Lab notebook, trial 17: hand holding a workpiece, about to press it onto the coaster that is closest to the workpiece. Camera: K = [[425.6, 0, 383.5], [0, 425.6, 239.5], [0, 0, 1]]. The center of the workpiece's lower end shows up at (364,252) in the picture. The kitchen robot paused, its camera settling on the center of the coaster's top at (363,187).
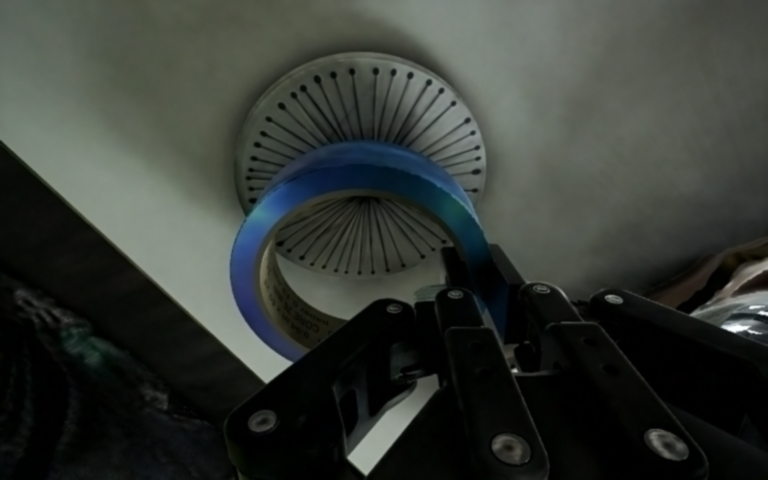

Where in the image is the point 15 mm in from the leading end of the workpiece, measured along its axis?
(362,273)
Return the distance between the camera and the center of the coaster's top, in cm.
17.6 cm
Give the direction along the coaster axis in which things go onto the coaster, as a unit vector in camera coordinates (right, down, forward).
[-0.09, -0.61, 0.79]
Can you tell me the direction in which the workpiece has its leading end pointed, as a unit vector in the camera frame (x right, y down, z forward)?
[0.00, -0.51, 0.86]
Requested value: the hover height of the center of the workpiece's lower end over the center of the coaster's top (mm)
13.8 mm
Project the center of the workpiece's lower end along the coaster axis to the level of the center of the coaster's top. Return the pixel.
(362,233)
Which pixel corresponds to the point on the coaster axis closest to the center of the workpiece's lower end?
(365,206)
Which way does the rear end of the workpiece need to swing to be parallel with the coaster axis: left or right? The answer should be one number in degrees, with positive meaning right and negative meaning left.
5
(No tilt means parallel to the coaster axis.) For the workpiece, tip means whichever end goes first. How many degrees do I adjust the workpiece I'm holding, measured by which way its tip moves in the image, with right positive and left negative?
-5°
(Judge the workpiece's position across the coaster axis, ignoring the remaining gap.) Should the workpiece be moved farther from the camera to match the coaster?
No
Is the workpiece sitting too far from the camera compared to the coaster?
Yes
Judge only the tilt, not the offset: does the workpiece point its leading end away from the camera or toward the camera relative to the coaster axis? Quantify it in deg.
away, 7 degrees
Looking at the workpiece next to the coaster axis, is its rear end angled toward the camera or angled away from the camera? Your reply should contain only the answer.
toward
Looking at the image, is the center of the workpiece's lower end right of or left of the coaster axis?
left
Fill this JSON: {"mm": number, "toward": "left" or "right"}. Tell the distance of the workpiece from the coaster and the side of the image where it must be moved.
{"mm": 2.0, "toward": "right"}
